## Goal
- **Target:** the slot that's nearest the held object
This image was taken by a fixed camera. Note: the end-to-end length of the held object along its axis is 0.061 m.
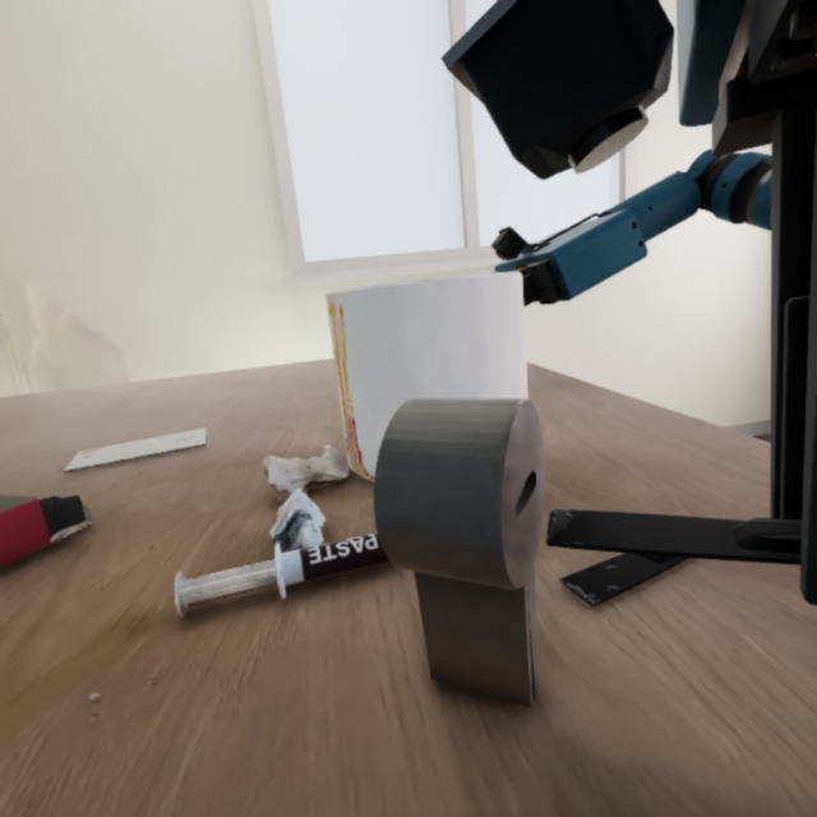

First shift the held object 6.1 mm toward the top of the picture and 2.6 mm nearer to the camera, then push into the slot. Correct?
No. Tilt the held object's rear end 3.3° toward the bottom of the picture, pivoting on its leading end. Then make that move, and push it straight in.
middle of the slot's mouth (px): (526, 491)
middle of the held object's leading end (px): (545, 524)
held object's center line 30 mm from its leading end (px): (724, 535)
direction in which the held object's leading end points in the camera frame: [-0.88, 0.05, 0.46]
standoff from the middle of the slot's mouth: 3.5 mm
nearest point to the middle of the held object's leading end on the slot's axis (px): (544, 493)
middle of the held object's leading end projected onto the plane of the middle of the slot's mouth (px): (527, 522)
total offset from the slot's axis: 6.7 mm
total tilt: 3.7°
